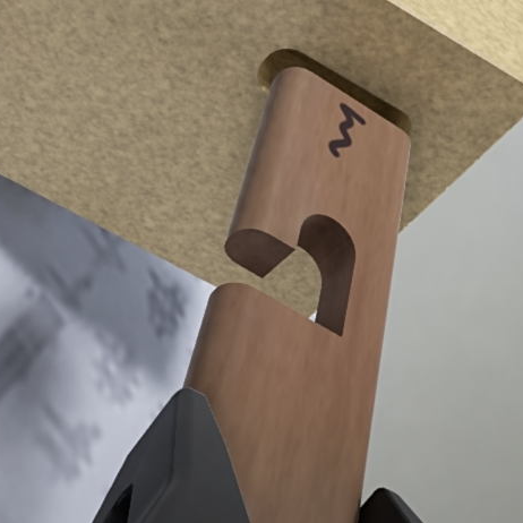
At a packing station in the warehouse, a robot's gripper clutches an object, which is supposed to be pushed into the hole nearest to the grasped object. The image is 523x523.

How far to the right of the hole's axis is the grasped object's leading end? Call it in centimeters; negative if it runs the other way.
+0.2

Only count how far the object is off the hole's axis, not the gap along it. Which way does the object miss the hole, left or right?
right

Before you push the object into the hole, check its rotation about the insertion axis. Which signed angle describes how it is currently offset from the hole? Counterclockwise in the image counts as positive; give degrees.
-3°

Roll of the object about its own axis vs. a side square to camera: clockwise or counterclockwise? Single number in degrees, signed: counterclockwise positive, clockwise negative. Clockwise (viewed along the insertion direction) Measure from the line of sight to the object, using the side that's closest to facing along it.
-27

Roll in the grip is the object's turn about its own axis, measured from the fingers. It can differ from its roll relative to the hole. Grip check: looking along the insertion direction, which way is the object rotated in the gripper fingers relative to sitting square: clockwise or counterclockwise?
Clockwise

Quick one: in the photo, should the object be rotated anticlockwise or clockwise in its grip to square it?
It should be rotated anticlockwise in its grip.

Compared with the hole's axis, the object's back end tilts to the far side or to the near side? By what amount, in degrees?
1 degree to the far side

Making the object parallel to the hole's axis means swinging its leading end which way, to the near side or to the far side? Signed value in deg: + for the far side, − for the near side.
+1

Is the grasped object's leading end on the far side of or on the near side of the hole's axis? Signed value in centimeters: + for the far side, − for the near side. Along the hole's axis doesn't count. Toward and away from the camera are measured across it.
-0.3

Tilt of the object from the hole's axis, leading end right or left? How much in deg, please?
0 degrees

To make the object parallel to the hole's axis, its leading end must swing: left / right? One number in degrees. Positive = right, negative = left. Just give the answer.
0

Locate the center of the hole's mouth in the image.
(334, 102)

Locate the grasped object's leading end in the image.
(341, 115)

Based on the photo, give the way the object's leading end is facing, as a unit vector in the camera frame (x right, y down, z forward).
[0.17, -0.64, 0.75]

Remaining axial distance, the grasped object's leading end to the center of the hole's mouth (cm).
0.7 cm

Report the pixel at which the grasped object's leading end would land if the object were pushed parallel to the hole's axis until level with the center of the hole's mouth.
(346, 92)
